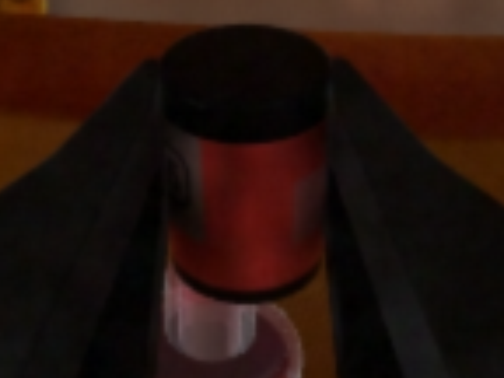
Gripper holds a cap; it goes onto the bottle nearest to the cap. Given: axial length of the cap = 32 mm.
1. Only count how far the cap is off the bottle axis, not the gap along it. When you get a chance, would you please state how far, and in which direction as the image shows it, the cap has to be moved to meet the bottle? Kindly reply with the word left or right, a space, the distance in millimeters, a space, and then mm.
left 4.8 mm
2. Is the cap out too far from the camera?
Yes
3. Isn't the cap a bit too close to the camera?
No
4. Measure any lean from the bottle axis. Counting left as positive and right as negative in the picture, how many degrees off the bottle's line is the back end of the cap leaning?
3°
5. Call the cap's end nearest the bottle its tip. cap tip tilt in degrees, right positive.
3
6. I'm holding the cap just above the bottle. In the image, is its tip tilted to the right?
Yes
